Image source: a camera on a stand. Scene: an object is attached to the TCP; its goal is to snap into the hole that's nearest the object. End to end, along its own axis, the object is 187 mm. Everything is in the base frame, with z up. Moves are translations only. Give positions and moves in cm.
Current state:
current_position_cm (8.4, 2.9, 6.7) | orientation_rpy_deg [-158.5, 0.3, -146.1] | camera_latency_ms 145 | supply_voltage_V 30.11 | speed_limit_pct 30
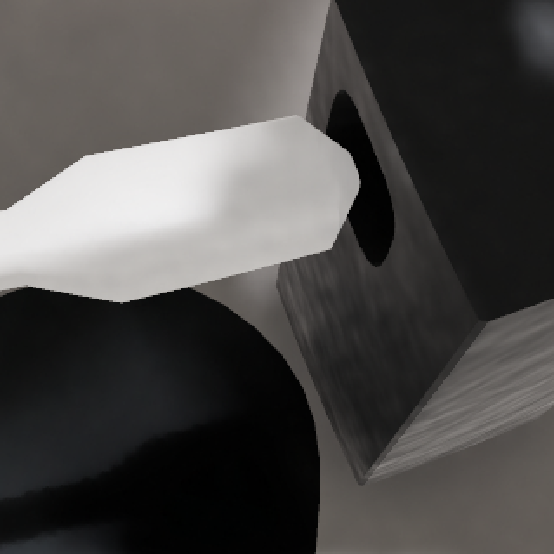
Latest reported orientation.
[-158.5, 0.3, -146.1]
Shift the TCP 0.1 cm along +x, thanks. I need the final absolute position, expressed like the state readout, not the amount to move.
(8.5, 2.9, 6.7)
